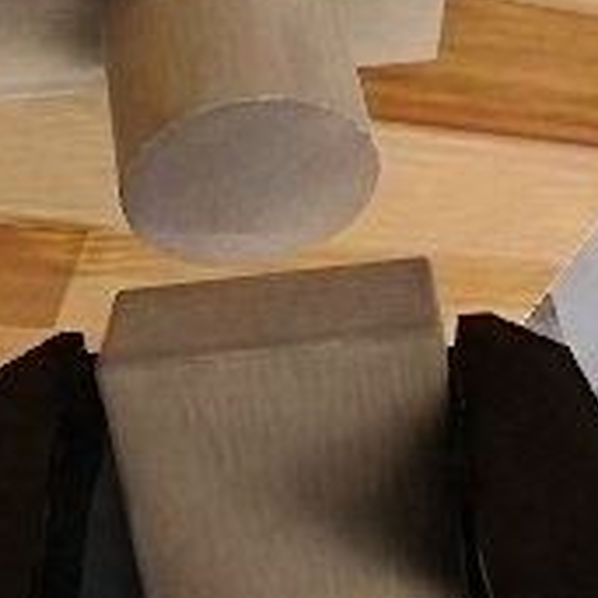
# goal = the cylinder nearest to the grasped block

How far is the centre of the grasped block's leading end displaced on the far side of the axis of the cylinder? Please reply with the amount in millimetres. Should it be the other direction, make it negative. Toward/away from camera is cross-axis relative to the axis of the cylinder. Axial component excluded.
-2.4
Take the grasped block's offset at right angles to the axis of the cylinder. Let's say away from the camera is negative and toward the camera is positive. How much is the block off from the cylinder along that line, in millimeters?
+2.4 mm
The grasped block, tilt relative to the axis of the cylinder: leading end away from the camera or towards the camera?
away
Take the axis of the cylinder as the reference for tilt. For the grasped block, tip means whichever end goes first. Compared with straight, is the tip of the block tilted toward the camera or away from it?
The tip is tilted 29° away from the camera.
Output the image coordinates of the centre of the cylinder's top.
[252, 189]
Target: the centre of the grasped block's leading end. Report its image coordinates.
[293, 410]
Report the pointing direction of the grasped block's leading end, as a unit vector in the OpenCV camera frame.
[-0.02, -0.40, 0.91]
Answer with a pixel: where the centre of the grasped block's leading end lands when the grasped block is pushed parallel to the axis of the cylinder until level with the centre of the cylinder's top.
[249, 175]
